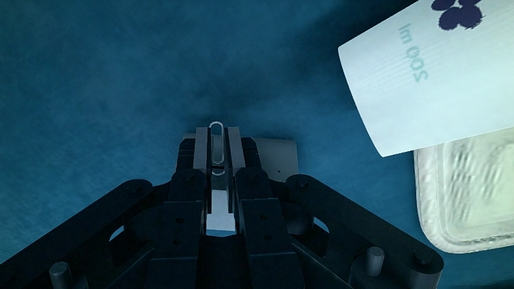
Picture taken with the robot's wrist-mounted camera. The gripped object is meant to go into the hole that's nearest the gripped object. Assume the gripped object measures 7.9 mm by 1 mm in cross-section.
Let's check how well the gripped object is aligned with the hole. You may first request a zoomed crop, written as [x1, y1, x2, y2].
[160, 100, 280, 220]
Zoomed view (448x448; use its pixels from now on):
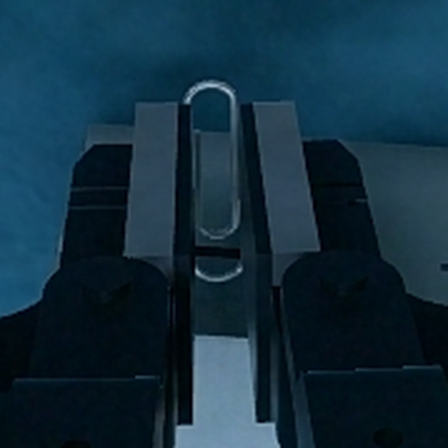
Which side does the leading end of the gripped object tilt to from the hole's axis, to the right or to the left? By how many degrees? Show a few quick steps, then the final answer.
Leading end at x=217, y=281
20 mm back along its center line: x=215, y=143
If it were straight, that would be at x=220, y=161
The difference has a component of 4.8 px to the left
At about 8.18 px/mm, that's 4.8 / 8.18 = 0.6 mm
Its back end leans asin(0.6 / 20) = 2° that way, so its leading end points to the right
So: Right, 2 degrees
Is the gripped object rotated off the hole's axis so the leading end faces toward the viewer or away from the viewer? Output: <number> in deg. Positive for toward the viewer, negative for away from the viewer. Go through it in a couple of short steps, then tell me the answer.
If it were straight, the gripped object would be seen about 47° from end-on
It's seen about 59° from end-on
Its back end leans 59 - 47 = 12° away from the viewer, so its leading end points toward the viewer
So: 12
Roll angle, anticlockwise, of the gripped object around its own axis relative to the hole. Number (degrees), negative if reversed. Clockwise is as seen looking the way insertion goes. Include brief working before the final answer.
Across its leading end, its midline runs from x=193, y=282 to x=241, y=280
Matched to the hole, that would run from x=194, y=280 to x=241, y=281
So it's rolled about 8° anticlockwise
So: 8
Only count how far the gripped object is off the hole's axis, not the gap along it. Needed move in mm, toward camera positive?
-8.0 mm
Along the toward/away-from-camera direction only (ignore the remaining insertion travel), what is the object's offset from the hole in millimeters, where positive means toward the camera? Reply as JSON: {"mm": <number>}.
{"mm": 8.0}
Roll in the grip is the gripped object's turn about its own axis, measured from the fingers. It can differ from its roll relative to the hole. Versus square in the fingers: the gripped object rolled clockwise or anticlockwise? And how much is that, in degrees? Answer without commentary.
Anticlockwise, 2 degrees
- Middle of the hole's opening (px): x=218, y=252
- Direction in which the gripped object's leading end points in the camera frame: [-0.03, 0.89, 0.46]
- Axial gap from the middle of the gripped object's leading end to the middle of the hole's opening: 2.1 mm
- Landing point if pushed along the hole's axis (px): x=217, y=293
